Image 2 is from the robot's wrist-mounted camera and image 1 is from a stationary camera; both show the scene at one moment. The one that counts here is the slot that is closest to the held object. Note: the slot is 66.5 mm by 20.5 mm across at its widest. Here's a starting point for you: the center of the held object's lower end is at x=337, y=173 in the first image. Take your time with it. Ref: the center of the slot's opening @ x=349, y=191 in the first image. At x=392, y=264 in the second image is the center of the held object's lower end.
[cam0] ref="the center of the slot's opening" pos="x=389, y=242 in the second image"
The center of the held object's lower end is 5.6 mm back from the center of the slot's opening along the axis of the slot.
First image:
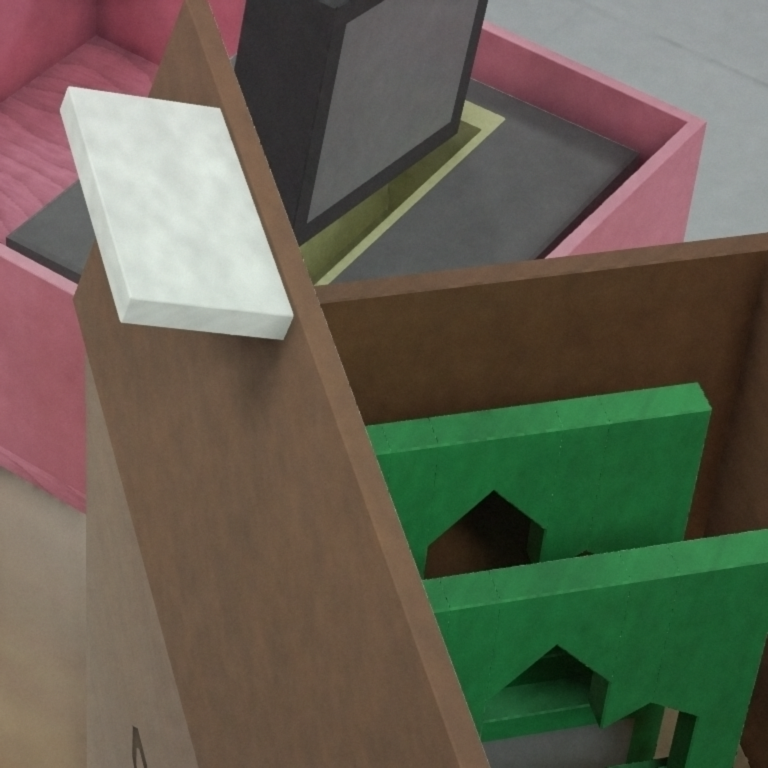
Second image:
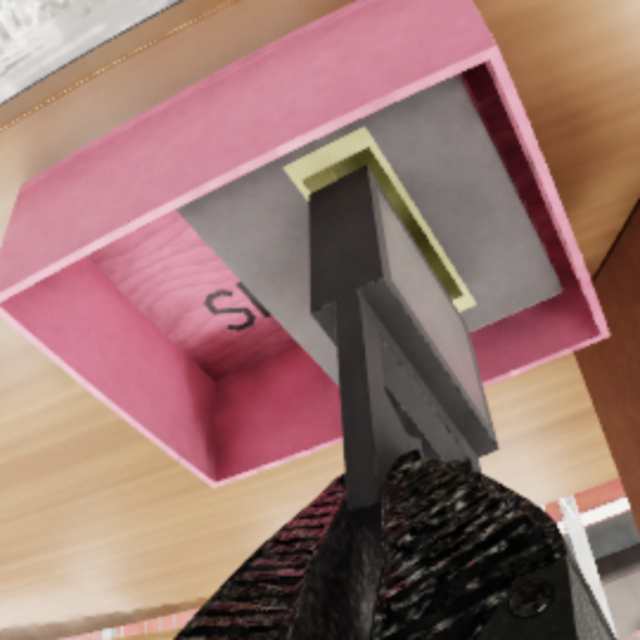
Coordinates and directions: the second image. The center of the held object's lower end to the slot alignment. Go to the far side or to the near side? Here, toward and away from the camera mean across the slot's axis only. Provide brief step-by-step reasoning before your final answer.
The second image: leading end at x=392, y=264, slot at x=389, y=242
The first image: leading end at x=337, y=173, slot at x=349, y=191
Let g be the gap along the axis, d the offset away from the second image's camera, and s the offset to the right in the second image
s ≈ -0.3 mm
In the second image it looks 6.2 mm out along the axis: 0.68 g + 0.74 d = 6.2
In the first image it looks 3.2 mm out along the axis: 0.78 g - 0.42 d - 0.46 s = 3.2
Solving: g = 5.6 mm, d = 3.2 mm
Answer: near side
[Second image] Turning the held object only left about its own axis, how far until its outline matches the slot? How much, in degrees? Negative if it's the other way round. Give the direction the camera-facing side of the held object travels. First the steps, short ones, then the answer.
Across its leading end, its midline runs from x=365, y=277 to x=420, y=250
Matched to the slot, that would run from x=365, y=277 to x=421, y=250
So it's rolled about 1° left
Answer: -1
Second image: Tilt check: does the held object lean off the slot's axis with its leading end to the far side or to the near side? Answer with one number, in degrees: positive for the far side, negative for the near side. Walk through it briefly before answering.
Leading end at x=392, y=264
50 mm back along its center line: x=412, y=383
If it were straight, that would be at x=422, y=404
The difference has a component of 20.2 px to the near side
At about 2.45 px/mm, that's 20.2 / 2.45 = 8.2 mm
Its back end leans asin(8.2 / 50) = 9° that way, so its leading end points to the far side
Answer: 9
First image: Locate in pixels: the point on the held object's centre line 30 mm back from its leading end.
x=365, y=38
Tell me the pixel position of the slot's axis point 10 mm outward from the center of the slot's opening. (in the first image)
x=353, y=150
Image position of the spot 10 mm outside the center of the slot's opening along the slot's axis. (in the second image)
x=394, y=266
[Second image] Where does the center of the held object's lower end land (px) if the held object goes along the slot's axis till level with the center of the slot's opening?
x=390, y=250
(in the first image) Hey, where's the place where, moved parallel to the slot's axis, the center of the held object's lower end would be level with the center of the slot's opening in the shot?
x=336, y=196
